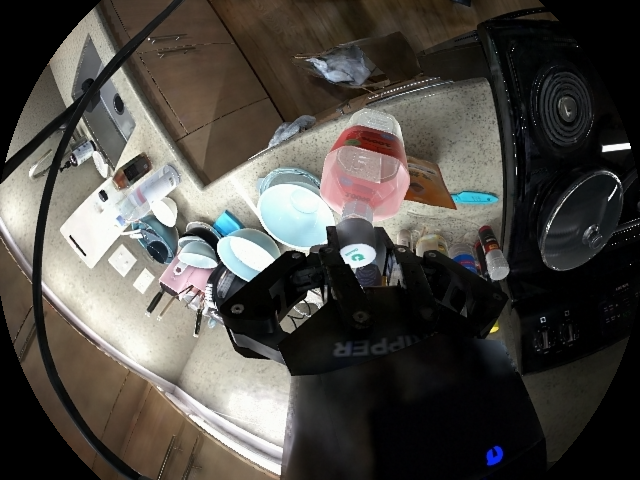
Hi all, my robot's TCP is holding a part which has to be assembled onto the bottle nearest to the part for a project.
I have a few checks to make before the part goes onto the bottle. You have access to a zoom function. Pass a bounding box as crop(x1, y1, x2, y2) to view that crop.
crop(290, 170, 390, 270)
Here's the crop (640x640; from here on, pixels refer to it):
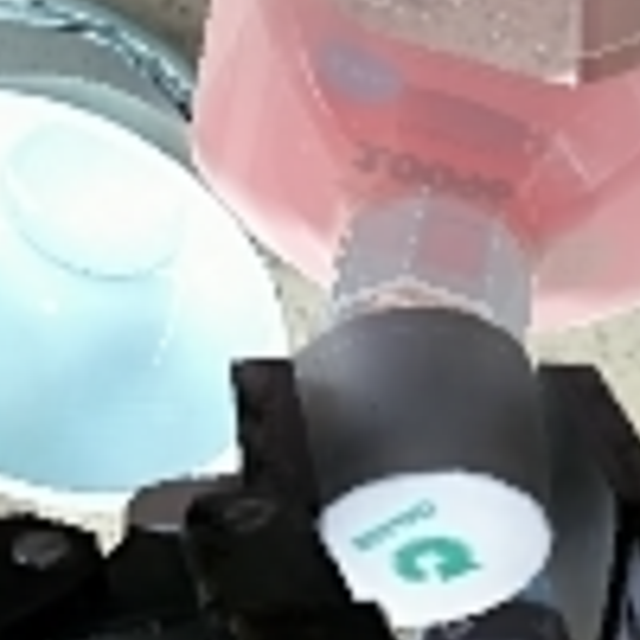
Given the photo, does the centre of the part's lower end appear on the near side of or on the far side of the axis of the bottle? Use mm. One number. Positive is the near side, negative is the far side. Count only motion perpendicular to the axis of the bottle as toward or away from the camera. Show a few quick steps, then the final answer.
Leading end at x=405, y=401, bottle at x=413, y=364
Gap along the axis ≈ 7.3 mm
Pushed straight on, it lands at x=413, y=363
Its miss has a component of 0.7 px to the near side
Scale that way ≈ 6.02 px/mm
Offset = 0.7 / 6.02 = 0.1 mm
So: 0.1
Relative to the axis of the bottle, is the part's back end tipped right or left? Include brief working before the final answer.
Leading end at x=405, y=401
20 mm back along its center line: x=422, y=531
If it were straight, that would be at x=379, y=518
The difference has a component of 45.4 px right
At about 8.84 px/mm, that's 45.4 / 8.84 = 5.1 mm
Its back end leans asin(5.1 / 20) = 15° that way, so its leading end points left
So: Right
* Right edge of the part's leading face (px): x=535, y=405
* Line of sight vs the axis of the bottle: 41°
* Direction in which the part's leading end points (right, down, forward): [0.00, -0.75, 0.66]
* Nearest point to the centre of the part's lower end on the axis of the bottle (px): x=404, y=402
